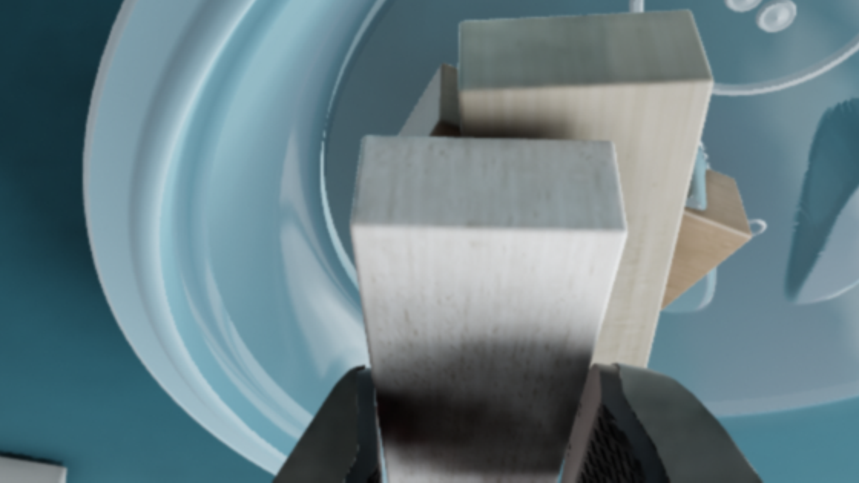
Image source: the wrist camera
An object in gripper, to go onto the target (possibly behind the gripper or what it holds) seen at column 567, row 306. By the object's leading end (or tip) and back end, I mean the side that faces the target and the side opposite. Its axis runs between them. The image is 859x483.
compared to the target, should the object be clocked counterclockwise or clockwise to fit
counterclockwise

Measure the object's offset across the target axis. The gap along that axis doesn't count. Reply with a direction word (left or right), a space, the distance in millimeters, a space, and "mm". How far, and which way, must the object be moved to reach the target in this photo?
right 15 mm

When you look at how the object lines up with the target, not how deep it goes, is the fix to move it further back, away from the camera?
No

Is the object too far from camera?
Yes

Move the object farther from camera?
No
